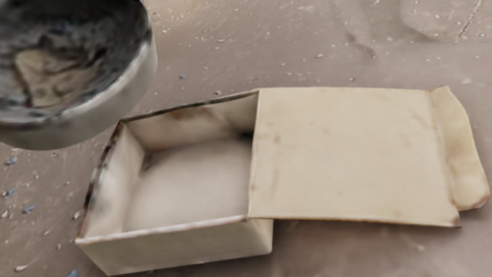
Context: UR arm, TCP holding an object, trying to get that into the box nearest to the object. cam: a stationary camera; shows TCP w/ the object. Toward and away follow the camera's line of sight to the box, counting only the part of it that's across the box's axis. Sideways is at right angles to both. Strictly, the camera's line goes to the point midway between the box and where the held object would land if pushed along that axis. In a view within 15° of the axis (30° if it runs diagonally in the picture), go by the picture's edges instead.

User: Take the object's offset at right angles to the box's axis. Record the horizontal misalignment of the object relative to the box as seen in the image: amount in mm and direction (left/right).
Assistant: 11.6 mm left
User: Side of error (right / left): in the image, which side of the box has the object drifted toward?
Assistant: Left
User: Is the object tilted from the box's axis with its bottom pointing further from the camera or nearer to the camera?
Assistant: Further
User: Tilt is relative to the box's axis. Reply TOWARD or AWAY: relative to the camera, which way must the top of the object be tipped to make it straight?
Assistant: AWAY
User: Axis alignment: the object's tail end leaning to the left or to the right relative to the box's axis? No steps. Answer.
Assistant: Right
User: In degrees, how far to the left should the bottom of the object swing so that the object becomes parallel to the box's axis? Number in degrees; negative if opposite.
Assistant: -4
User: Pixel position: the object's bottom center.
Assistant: [65, 76]
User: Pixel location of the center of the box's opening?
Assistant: [175, 160]
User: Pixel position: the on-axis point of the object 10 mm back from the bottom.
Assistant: [49, 51]
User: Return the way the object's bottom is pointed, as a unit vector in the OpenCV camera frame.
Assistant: [0.05, 0.57, 0.82]
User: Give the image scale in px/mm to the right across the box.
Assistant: 3.3
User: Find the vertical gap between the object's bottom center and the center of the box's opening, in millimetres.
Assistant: 39.5
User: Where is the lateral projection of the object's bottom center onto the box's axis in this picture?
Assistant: [110, 62]
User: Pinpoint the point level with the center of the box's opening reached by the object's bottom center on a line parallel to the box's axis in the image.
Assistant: [136, 171]
